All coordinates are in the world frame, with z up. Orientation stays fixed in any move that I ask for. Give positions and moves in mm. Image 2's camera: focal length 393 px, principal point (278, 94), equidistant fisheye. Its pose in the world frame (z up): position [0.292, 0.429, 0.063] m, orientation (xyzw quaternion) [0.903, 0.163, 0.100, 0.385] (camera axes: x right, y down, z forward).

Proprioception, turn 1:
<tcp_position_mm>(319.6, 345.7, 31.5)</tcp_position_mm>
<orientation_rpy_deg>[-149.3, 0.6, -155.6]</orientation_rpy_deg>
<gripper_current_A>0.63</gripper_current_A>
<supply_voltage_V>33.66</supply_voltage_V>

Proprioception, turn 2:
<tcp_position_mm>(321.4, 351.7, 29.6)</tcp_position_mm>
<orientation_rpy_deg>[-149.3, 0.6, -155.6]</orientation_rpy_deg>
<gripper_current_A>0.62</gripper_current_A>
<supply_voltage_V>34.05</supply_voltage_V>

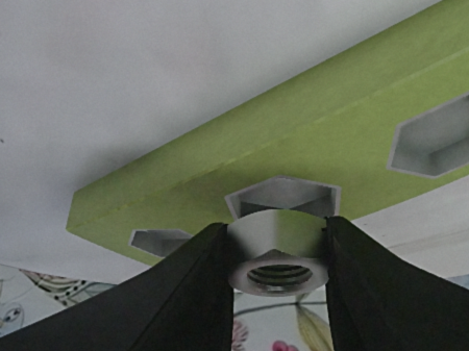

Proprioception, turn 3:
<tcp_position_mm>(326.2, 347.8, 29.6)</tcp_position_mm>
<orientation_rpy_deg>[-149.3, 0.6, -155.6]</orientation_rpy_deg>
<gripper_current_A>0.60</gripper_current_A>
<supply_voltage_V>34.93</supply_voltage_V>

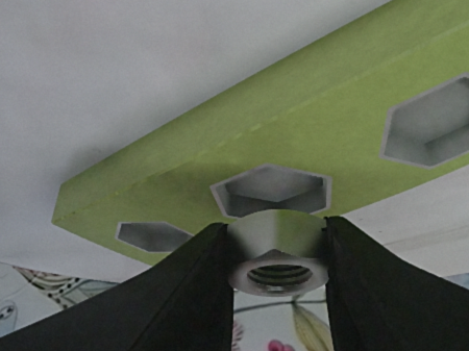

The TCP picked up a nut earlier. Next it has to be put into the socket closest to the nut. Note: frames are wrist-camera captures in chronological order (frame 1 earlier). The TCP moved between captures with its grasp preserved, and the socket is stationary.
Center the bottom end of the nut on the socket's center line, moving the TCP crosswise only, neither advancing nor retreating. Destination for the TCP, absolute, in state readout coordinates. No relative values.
(327.1, 344.9, 29.6)

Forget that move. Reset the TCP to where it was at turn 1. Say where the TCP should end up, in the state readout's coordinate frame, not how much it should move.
(319.6, 345.7, 31.5)

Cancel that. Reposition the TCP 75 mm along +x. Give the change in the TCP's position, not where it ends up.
(75.0, 0.0, 0.0)
